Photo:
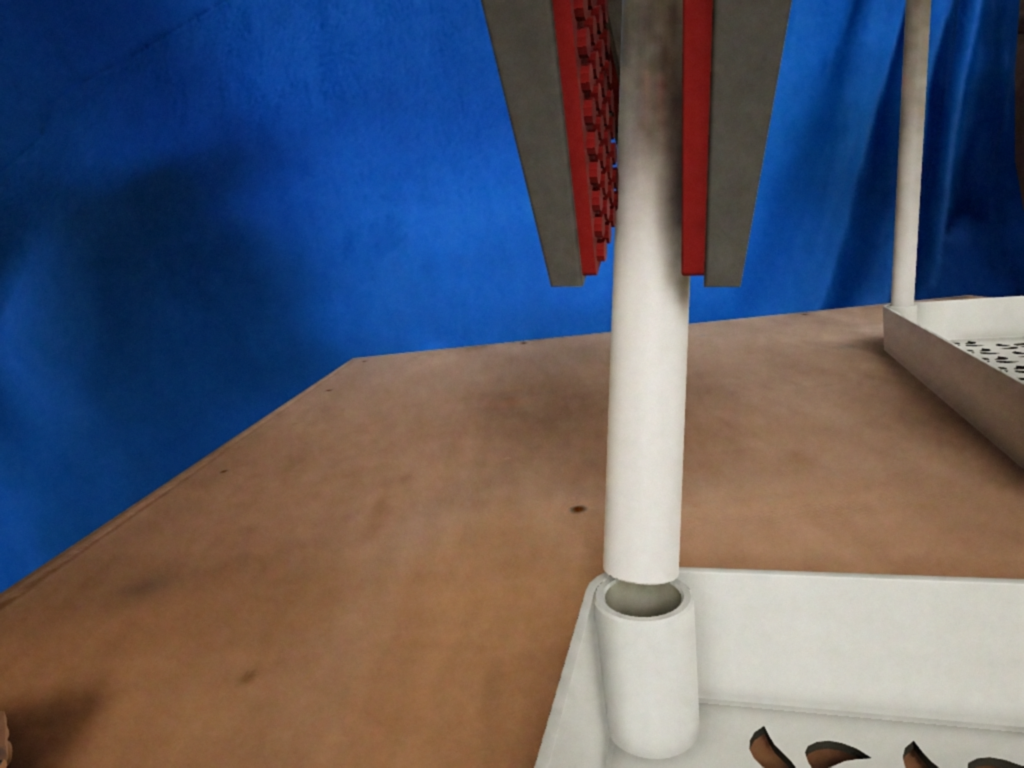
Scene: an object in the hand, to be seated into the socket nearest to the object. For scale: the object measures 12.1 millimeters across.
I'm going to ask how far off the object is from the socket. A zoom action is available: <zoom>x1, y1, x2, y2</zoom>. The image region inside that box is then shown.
<zoom>460, 280, 800, 620</zoom>
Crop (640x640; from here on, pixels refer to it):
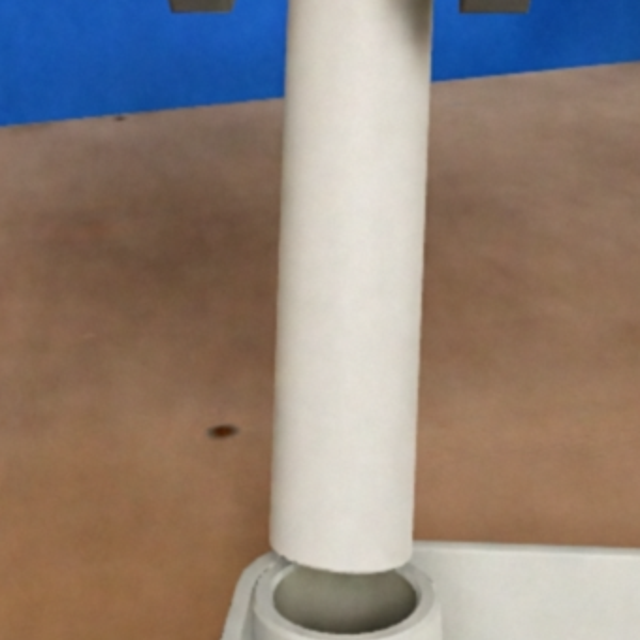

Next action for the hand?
Swing the object's rear end 6° to the left and 11° nearer to the camera, pivoting on its lower end. Move the object 0.5 mm nearer to the camera. Then push it straight in.

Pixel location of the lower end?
(339, 549)

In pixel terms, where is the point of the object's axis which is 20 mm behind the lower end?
(347, 322)

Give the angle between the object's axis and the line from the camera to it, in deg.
72

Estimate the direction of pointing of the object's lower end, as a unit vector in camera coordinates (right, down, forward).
[-0.03, 1.00, 0.04]

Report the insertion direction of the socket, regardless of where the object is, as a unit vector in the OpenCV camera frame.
[0.10, 0.97, 0.20]

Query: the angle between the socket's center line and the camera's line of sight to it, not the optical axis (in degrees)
59

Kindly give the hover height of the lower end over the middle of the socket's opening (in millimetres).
3.8

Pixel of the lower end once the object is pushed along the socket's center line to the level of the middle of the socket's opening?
(342, 589)
